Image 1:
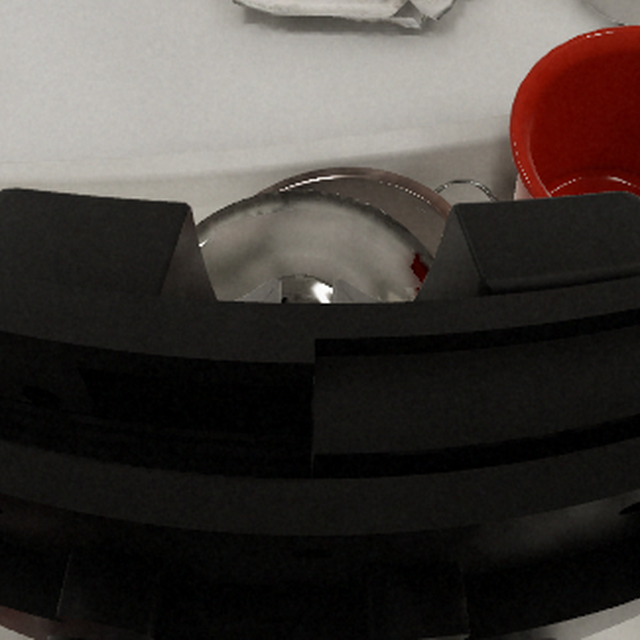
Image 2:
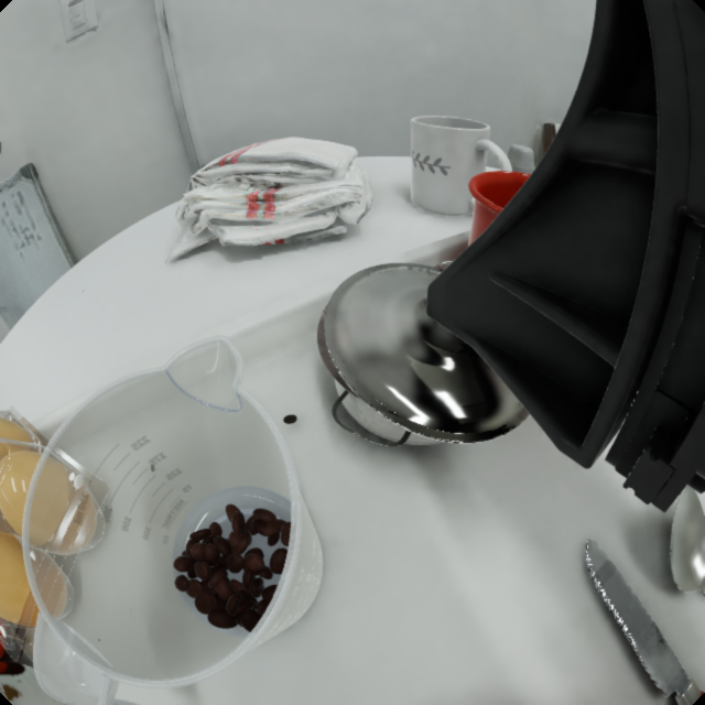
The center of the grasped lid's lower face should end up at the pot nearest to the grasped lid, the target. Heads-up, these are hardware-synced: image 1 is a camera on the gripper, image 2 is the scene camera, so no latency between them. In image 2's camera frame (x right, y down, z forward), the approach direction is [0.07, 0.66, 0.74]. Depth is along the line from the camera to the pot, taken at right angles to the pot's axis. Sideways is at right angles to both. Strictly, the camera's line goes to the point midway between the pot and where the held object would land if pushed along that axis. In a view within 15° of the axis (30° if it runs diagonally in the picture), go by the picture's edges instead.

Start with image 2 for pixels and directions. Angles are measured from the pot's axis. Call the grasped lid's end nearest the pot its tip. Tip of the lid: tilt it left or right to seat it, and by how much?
Right by 13.7°
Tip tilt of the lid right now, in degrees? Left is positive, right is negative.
+13.7°
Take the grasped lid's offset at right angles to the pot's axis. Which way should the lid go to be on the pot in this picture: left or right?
left
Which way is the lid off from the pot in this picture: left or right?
right
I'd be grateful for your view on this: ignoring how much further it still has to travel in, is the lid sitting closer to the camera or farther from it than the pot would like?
closer
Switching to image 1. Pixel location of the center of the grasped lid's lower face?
(299, 330)
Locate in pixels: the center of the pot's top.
(333, 287)
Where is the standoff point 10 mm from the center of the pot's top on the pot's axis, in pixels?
(329, 274)
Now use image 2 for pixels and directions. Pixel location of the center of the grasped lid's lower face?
(441, 335)
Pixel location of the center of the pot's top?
(422, 325)
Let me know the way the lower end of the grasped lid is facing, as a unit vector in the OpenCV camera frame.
[-0.17, 0.63, 0.76]
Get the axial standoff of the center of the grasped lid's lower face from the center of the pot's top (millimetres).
15.2 mm
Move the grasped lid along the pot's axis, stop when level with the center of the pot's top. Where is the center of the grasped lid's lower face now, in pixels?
(436, 360)
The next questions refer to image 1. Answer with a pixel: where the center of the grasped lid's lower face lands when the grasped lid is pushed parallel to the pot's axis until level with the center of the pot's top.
(308, 347)
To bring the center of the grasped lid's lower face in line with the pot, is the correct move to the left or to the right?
Right
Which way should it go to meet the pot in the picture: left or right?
Right
